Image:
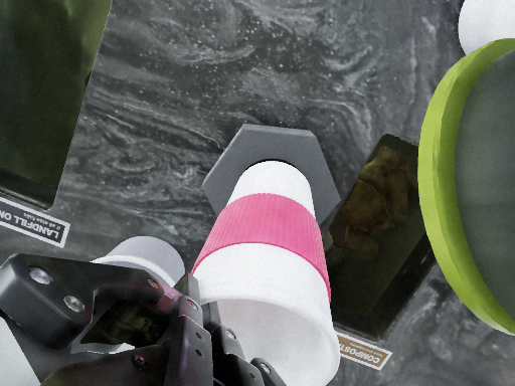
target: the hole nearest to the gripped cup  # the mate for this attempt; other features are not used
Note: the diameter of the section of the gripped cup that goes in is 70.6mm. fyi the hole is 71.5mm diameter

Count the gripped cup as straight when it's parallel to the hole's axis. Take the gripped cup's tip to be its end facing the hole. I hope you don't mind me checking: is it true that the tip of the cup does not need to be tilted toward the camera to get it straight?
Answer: Yes
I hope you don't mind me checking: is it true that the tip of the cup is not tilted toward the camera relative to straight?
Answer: No
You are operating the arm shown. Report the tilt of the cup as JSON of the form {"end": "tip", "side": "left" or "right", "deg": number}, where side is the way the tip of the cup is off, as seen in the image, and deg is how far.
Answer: {"end": "tip", "side": "right", "deg": 8}
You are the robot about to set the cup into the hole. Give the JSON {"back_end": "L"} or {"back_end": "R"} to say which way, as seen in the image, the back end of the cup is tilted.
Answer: {"back_end": "L"}
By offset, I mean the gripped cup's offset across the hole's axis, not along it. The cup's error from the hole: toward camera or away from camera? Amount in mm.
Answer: Toward camera, 9.2 mm.
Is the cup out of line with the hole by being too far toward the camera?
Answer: Yes
